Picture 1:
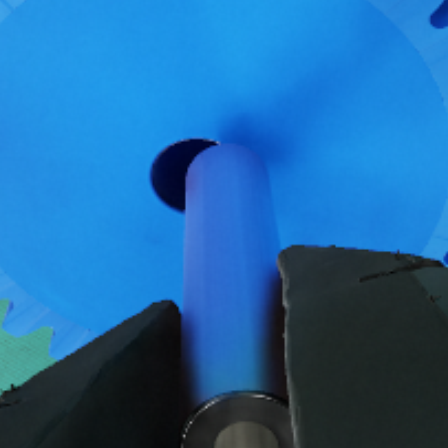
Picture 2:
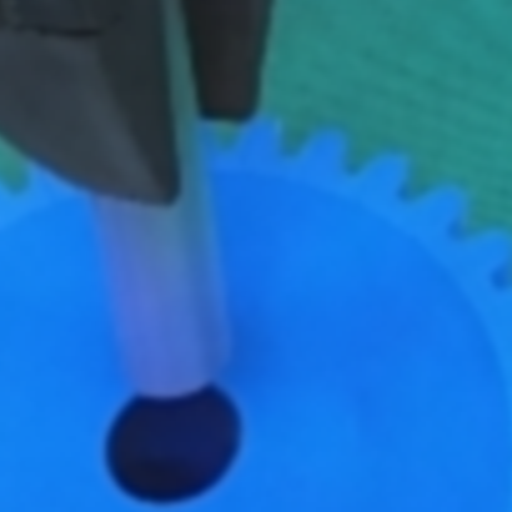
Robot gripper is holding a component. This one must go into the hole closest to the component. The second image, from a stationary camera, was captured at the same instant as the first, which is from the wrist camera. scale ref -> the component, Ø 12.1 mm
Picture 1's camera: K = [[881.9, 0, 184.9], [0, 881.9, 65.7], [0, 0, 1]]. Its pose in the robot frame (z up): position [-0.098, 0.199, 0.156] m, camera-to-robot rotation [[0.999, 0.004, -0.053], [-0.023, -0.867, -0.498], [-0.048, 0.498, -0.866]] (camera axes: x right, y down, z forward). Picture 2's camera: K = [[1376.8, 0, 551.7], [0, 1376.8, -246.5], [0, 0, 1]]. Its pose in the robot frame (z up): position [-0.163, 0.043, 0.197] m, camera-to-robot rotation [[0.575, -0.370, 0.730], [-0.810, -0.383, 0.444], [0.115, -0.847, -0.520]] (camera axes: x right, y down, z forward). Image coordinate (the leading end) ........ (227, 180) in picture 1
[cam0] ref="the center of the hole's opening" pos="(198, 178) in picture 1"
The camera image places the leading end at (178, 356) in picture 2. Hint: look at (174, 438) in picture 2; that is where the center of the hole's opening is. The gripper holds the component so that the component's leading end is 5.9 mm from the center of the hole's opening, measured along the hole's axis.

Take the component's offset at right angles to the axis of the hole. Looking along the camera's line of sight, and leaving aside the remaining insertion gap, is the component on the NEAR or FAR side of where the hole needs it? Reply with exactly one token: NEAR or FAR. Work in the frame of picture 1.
NEAR
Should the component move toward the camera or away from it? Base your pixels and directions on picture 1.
away
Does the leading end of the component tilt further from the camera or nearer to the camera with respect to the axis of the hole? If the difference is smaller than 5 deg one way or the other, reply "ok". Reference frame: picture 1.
further
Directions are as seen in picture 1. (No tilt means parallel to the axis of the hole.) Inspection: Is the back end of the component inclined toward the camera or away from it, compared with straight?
The back end is inclined 11.1° toward the camera.
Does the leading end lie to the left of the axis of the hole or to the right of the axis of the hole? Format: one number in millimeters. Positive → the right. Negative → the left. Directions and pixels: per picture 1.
+4.4
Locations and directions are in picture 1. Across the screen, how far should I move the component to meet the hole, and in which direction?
4.4 mm to the left
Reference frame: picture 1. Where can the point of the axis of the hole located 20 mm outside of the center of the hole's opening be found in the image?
(192, 268)
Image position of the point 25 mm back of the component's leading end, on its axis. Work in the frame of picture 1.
(234, 274)
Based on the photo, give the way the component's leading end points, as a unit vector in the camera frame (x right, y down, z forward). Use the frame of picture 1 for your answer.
[0.01, -0.32, 0.95]
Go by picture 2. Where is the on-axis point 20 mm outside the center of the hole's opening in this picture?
(168, 326)
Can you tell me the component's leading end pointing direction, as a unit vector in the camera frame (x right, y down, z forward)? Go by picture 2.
[0.02, 0.92, 0.40]
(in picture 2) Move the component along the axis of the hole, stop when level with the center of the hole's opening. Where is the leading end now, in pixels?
(180, 388)
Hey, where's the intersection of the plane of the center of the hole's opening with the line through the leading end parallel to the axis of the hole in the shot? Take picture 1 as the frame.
(227, 156)
